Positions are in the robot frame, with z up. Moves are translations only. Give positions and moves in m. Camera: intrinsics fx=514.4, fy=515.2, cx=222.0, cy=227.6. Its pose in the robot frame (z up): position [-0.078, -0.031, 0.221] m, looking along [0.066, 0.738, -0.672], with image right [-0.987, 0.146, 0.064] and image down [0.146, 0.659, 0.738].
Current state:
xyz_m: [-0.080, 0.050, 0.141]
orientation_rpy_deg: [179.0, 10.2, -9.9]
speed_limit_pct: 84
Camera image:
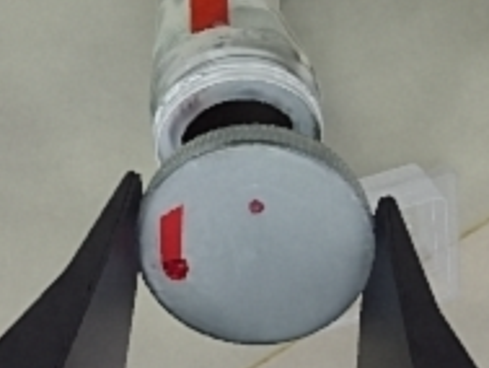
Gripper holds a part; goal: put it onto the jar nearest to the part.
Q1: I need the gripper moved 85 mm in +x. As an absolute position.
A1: [0.005, 0.050, 0.141]
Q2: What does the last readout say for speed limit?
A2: 84%
